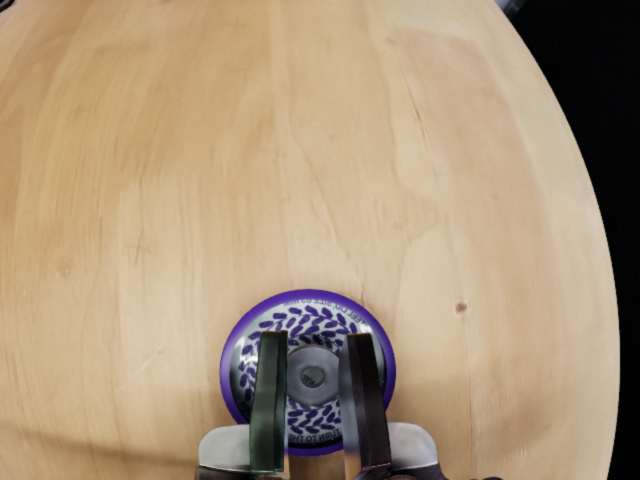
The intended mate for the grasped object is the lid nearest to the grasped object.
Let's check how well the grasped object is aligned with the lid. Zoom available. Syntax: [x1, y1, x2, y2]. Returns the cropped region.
[150, 180, 450, 480]
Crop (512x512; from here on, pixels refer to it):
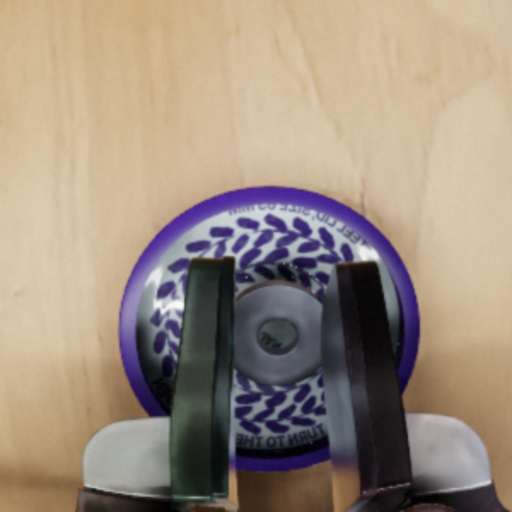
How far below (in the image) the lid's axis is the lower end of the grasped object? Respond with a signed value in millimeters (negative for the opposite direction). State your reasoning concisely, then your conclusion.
Leading end at (276, 331), lid at (272, 338)
Gap along the axis ≈ 14.0 mm
Pushed straight in, it lands at (270, 317)
Its miss has a component of 20.6 px up in the image
Scale that way ≈ 4.5 px/mm
Offset = 20.6 / 4.5 = 4.6 mm
Answer: -4.6
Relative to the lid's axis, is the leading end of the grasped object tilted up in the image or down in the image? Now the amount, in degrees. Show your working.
Leading end at (276, 331)
10 mm back along its center line: (280, 353)
If it were straight, that would be at (282, 344)
The difference has a component of 8.9 px down in the image
At about 5.65 px/mm, that's 8.9 / 5.65 = 1.6 mm
Its rear end leans asin(1.6 / 10) = 9° that way, so its leading end points up in the image
Answer: Up, 9°
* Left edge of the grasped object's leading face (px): (220, 331)
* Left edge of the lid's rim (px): (135, 335)
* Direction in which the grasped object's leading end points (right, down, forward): [-0.09, 0.07, 0.99]
